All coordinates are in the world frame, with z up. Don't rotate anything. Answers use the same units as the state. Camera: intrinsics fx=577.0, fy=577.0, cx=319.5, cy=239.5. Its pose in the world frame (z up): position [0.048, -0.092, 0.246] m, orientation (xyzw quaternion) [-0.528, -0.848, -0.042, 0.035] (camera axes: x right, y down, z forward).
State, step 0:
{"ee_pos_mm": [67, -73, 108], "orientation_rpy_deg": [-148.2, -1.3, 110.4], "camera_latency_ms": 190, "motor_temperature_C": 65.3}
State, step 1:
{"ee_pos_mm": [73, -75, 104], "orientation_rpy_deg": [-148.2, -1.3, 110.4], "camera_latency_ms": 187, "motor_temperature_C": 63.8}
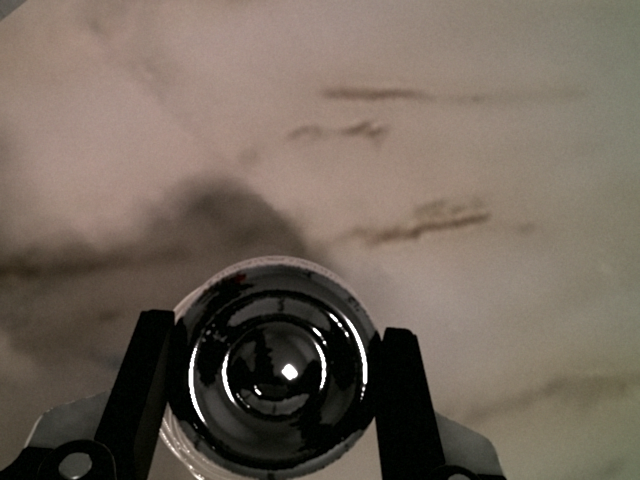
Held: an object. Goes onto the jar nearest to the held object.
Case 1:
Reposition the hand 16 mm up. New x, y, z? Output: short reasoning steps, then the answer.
Now at [73, -75, 104]
Move by [0, 0, 16]
x: 73 + 0 = 73
y: -75 + 0 = -75
z: 104 + 16 = 120
Answer: [73, -75, 120]
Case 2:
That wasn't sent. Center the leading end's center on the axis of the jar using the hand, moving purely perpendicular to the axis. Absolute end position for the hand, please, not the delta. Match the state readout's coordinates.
[96, -71, 104]
